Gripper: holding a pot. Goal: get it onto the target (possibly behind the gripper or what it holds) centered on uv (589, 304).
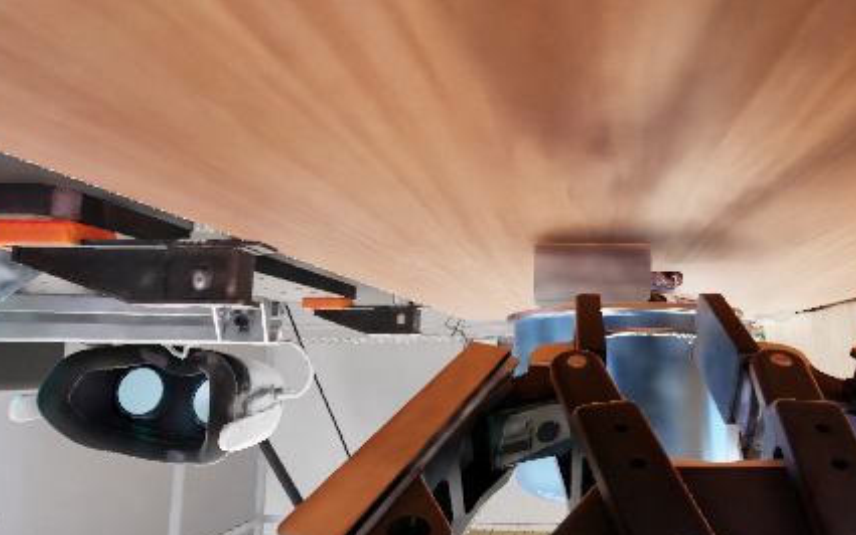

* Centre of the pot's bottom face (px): (621, 315)
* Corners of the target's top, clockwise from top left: (532, 300), (651, 300), (638, 308), (534, 307)
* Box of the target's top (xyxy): [532, 300, 651, 308]
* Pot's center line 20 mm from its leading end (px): (622, 363)
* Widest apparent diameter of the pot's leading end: 238 px
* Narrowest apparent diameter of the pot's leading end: 23 px
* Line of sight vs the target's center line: 84°
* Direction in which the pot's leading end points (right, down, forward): [-0.01, -0.99, 0.12]
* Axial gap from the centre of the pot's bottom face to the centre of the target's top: 5.2 mm
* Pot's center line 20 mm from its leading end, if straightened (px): (622, 363)
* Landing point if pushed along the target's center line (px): (621, 303)
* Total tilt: 1°
